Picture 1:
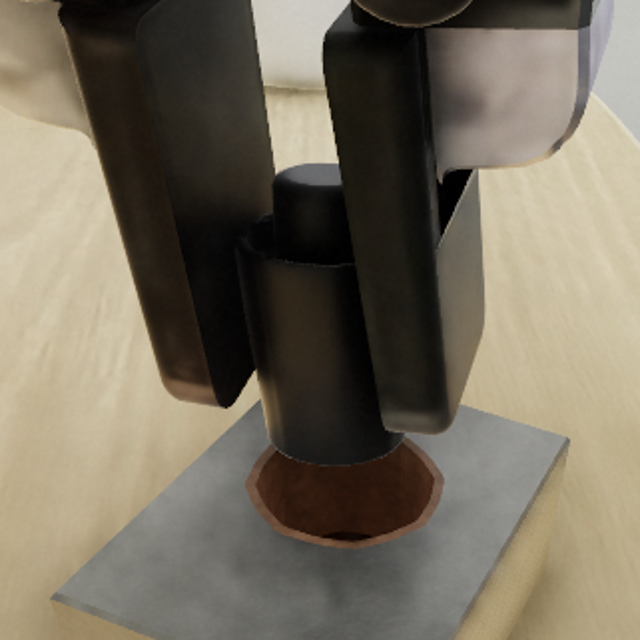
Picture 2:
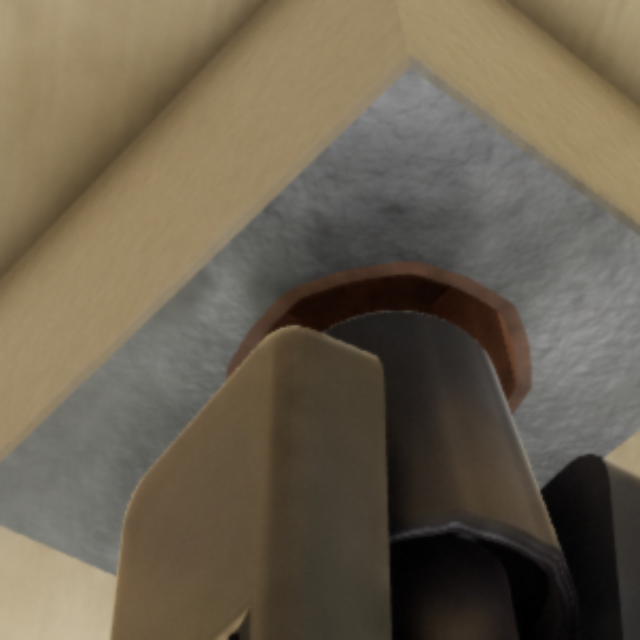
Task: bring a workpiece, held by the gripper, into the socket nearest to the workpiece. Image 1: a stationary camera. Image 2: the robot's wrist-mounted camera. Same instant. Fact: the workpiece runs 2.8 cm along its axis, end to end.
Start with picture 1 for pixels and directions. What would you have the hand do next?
Tilt the workpiece's tail end 2° to the right and 6° toward the viewer, pivoting on its leading end. Shift the workpiece 0.0010 m to the right and 0.0029 m toward the viewer. Then guide it straight in.
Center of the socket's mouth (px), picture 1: (346, 481)
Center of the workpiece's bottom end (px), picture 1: (337, 431)
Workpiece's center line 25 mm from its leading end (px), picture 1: (325, 209)
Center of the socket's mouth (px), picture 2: (382, 379)
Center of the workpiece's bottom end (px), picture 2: (387, 399)
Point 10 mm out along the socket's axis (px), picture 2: (398, 479)
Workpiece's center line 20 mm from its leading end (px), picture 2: (423, 604)
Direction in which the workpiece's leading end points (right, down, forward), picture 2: [-0.14, -0.55, 0.83]
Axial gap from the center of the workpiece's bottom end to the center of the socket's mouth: 0.0051 m
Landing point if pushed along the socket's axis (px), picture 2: (379, 350)
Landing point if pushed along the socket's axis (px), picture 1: (338, 466)
